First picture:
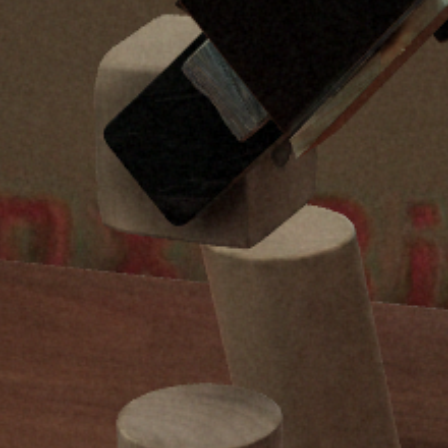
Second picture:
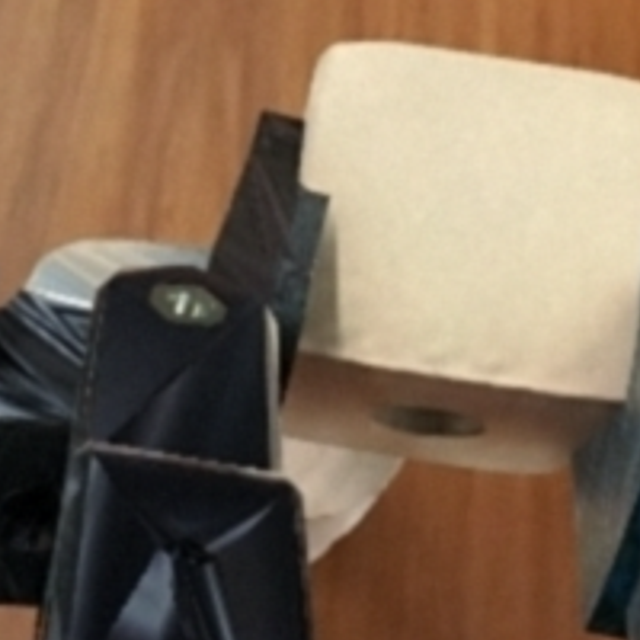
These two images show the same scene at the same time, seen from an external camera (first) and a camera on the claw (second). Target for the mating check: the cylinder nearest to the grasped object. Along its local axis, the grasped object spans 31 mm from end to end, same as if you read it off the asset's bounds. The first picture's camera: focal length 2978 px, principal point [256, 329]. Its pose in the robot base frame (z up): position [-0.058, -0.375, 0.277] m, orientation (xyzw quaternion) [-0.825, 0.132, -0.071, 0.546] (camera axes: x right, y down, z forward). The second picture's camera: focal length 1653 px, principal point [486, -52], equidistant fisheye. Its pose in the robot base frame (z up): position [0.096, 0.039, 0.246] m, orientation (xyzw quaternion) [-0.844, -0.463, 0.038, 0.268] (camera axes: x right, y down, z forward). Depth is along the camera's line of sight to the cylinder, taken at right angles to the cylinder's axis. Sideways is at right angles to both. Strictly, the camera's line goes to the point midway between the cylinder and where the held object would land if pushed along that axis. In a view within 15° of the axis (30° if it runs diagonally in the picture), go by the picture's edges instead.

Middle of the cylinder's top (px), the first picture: [199, 416]
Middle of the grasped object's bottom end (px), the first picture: [207, 213]
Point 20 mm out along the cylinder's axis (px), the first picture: [195, 310]
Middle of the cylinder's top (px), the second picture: [297, 397]
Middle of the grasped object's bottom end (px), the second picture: [419, 315]
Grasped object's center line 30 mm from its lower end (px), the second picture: [479, 207]
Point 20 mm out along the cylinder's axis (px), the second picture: [312, 352]
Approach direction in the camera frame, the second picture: [-0.18, 0.49, 0.85]
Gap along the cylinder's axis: 34.1 mm
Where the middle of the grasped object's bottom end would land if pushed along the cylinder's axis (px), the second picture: [375, 398]
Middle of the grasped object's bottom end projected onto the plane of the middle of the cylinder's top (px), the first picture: [214, 395]

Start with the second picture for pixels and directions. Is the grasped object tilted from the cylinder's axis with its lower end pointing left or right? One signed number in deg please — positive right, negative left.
-0.5

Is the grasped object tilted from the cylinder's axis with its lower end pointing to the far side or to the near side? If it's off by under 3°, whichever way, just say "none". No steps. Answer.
none

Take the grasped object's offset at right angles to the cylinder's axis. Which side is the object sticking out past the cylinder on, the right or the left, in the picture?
right

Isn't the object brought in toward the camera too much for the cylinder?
No

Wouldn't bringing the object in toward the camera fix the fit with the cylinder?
Yes
